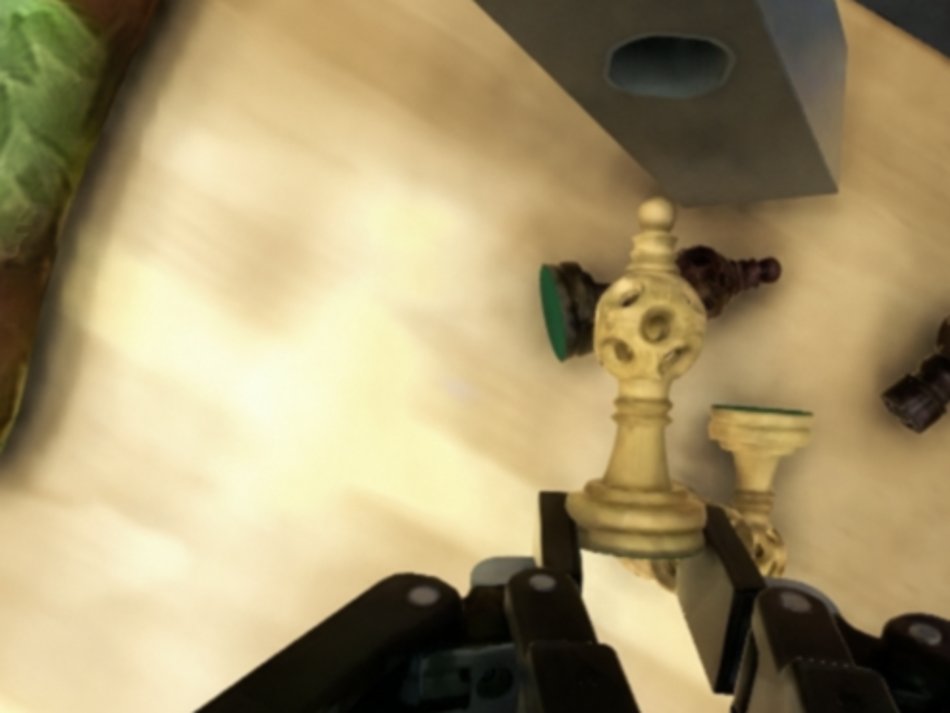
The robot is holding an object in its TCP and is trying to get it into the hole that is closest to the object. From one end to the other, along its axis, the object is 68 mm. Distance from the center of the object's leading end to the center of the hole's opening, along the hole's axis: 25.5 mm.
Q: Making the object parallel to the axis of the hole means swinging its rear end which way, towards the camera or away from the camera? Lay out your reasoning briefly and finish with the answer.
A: If it were straight, the object would be seen about 71° from end-on
It's seen about 76° from end-on
Its rear end leans 76 - 71 = 5° away from the camera, so its leading end points towards the camera
So: Towards
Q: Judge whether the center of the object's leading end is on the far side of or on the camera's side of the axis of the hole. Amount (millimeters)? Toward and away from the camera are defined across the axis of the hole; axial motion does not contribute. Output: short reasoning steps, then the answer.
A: Leading end at (658, 198), hole at (667, 68)
Gap along the axis ≈ 25.5 mm
Pushed straight in, it lands at (667, 68)
Its miss has a component of 0.0 px away from the camera
Scale that way ≈ 2.57 px/mm
Offset = 0.0 / 2.57 = 0.0 mm
So: 0.0 mm
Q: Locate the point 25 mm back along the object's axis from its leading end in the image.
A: (649, 327)
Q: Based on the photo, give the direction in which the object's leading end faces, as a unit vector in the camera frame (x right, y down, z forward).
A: [0.06, -1.00, -0.07]
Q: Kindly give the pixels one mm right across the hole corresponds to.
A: 5.2
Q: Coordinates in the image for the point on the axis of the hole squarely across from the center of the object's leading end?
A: (658, 198)
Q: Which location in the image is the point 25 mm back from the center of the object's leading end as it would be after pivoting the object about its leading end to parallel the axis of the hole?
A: (649, 326)
